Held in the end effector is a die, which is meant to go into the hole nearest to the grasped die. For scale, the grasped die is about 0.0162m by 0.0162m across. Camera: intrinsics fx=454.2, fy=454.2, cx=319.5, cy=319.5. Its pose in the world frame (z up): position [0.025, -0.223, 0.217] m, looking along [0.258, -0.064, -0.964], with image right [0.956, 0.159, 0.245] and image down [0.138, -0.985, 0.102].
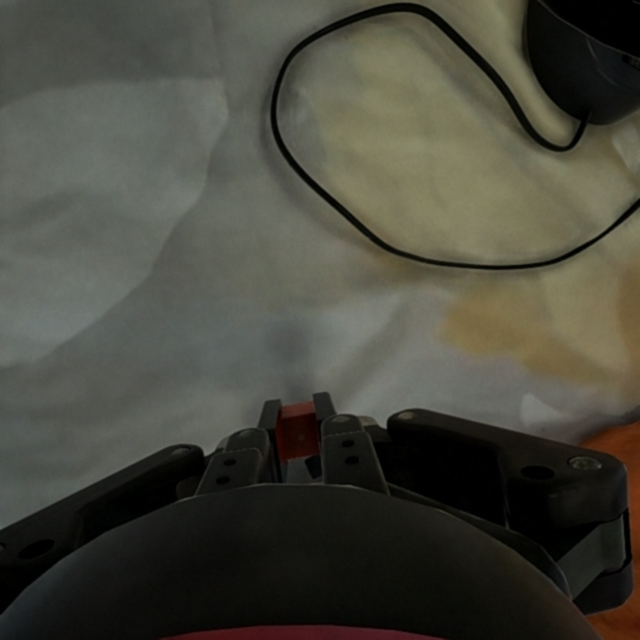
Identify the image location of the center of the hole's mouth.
(328, 459)
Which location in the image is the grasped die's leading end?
(302, 449)
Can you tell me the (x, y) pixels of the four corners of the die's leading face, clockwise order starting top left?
(281, 445), (320, 437), (326, 454), (282, 462)
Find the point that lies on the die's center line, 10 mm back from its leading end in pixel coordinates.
(298, 424)
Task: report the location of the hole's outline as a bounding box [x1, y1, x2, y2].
[303, 440, 354, 480]
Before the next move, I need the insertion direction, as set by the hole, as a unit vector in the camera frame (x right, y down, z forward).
[0.39, 0.90, 0.19]
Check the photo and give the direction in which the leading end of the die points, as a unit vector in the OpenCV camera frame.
[0.15, 0.98, 0.14]
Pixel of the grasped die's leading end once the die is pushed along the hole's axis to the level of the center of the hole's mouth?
(312, 469)
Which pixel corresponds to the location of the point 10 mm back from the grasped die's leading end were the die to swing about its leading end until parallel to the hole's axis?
(292, 427)
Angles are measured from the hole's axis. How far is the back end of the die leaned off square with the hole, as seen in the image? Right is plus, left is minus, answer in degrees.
14.9°
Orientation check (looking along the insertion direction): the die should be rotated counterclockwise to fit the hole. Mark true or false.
True
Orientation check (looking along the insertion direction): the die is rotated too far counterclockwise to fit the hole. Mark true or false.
False
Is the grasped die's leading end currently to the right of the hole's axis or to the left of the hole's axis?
Left
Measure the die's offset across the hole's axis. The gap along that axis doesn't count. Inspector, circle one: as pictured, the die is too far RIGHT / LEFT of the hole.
Left
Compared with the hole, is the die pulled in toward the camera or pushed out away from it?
Pulled in
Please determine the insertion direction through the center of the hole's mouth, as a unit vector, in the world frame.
[0.54, -0.84, 0.00]
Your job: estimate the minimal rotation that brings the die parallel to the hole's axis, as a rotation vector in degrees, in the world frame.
[0, 0, 15]
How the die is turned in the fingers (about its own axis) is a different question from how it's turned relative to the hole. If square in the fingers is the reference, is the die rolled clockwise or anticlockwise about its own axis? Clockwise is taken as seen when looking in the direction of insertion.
Anticlockwise
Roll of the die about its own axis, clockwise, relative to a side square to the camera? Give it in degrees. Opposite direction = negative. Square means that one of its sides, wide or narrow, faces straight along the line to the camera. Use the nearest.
-1.2
